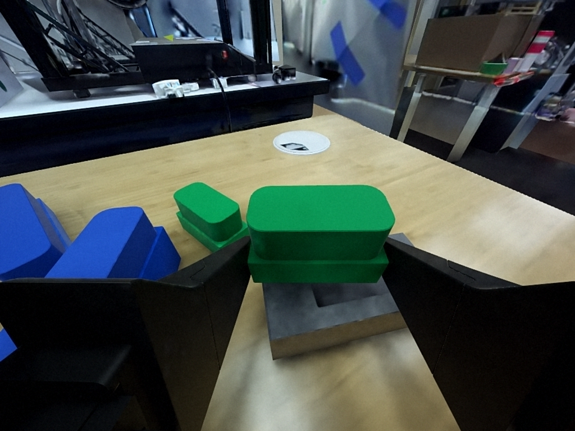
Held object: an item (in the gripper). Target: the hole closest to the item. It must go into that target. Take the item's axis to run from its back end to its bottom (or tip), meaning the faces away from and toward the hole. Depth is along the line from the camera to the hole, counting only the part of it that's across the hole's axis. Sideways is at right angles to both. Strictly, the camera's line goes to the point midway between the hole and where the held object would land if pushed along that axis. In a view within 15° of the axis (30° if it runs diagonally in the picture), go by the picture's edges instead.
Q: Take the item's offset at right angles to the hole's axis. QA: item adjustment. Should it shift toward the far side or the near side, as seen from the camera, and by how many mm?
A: Far side, 11 mm
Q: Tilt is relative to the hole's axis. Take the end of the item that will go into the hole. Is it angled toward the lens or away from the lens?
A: Away from the lens
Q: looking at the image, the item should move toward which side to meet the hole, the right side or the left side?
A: the right side
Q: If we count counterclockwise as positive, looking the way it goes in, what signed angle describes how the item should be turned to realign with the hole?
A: 12.7°
